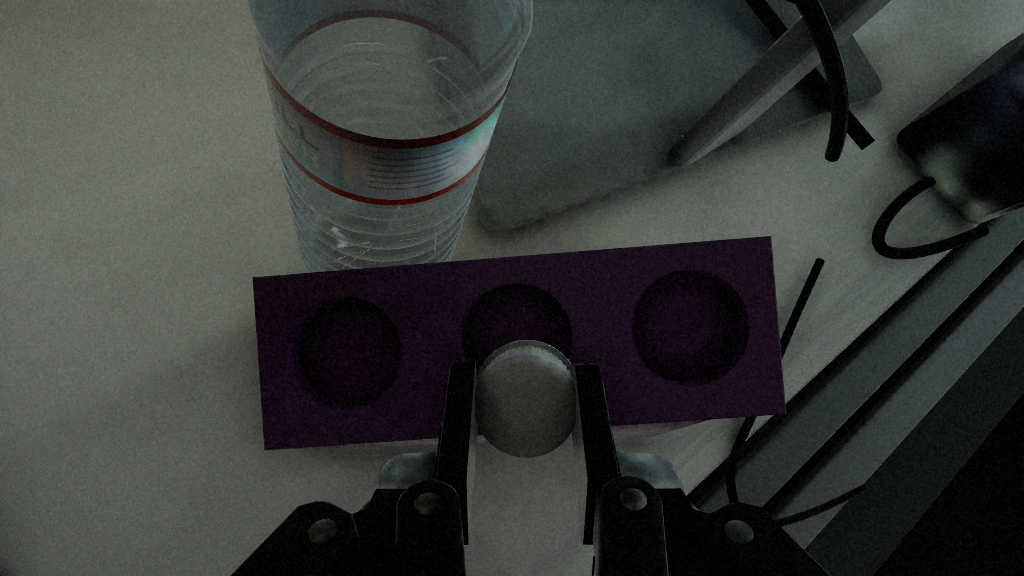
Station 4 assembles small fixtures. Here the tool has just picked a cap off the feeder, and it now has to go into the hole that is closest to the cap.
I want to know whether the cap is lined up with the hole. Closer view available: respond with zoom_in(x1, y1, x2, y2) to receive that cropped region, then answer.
zoom_in(400, 180, 730, 510)
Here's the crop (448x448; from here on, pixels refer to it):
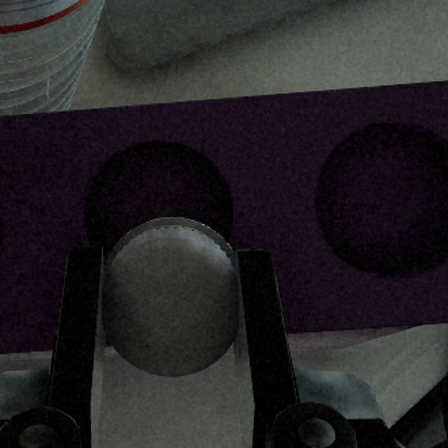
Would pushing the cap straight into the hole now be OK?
Not yet. Tilt the cap's back end 6 degrees toward the top of the picture, pivoting on its leading end. Move the cap 0.3 cm to the left and 1.2 cm toward the top of the picture. Then guide it straight in.
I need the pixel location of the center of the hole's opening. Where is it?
[157, 217]
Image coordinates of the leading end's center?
[172, 286]
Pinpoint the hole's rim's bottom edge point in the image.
[157, 296]
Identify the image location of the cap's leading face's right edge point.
[243, 286]
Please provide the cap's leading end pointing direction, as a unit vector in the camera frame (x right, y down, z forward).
[0.04, -0.10, 0.99]
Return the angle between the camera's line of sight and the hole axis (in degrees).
4 degrees
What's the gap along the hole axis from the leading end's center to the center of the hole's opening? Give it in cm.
Can't tell exactly when looking along the axis: probably 0.9 to 2.9 cm. A side view would help.
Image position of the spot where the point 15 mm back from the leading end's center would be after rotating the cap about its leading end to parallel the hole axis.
[171, 297]
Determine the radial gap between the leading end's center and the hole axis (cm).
1.3 cm
